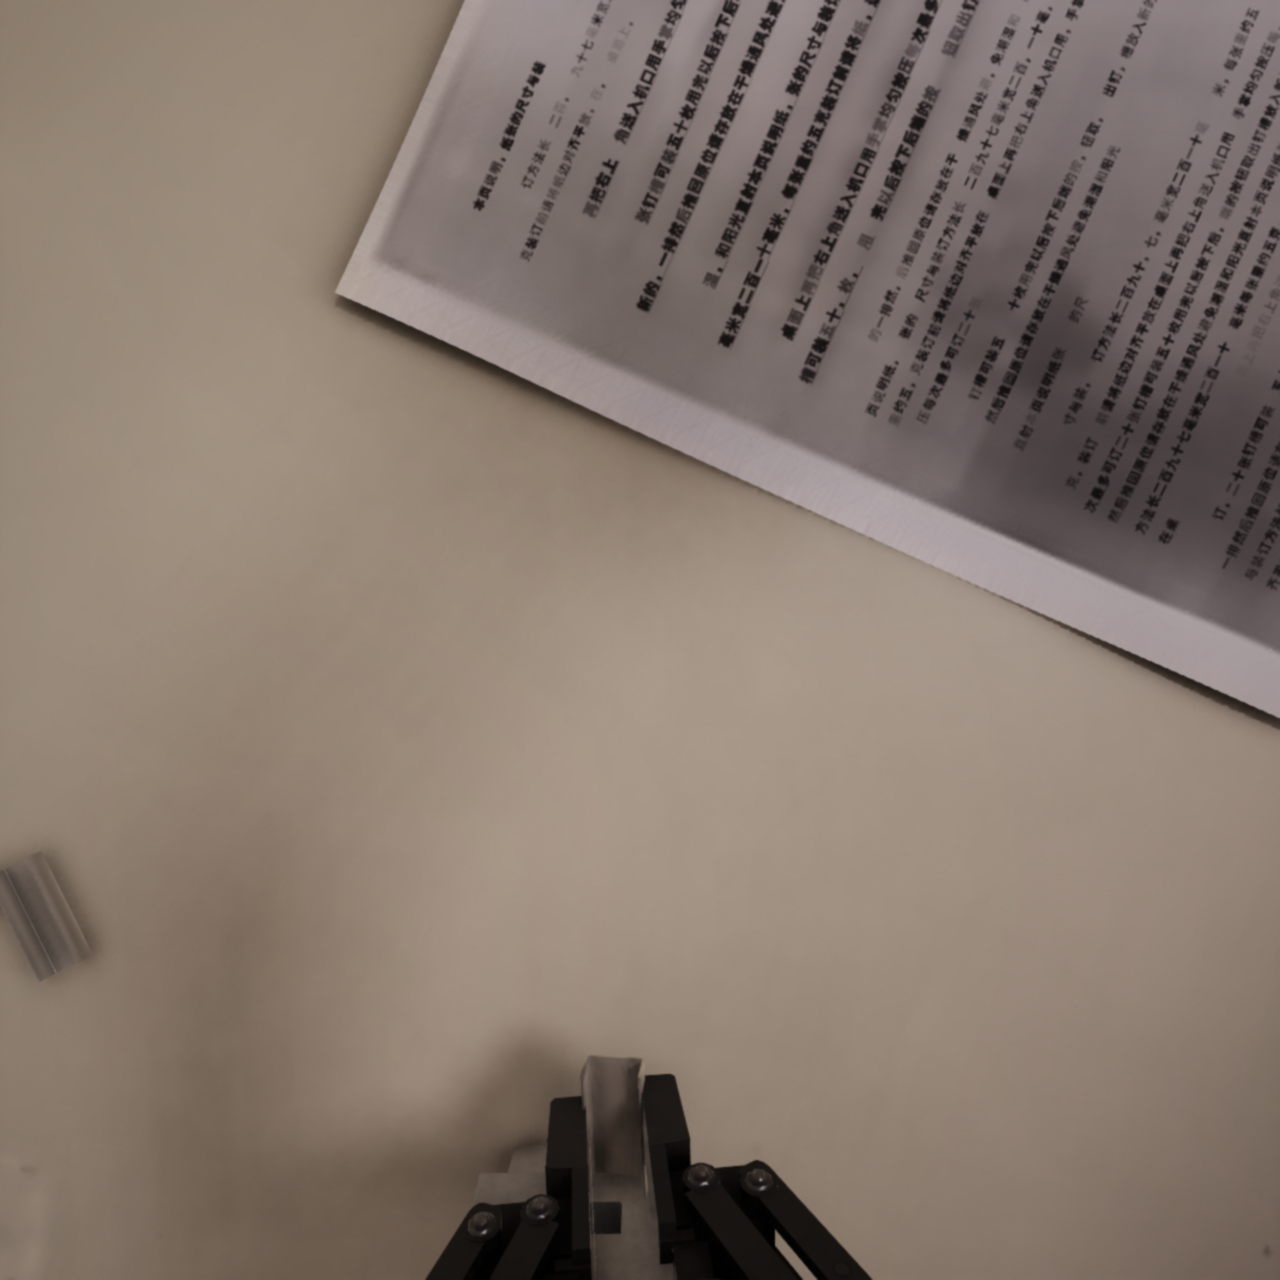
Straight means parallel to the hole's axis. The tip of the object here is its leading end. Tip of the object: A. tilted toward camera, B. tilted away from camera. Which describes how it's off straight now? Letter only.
A
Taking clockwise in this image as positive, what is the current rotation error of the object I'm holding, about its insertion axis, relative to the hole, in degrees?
+7°
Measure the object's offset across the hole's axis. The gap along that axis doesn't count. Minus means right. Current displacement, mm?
-6.7 mm
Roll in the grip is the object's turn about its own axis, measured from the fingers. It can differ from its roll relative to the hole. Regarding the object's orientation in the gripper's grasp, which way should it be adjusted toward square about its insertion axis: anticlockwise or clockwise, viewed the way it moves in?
Anticlockwise
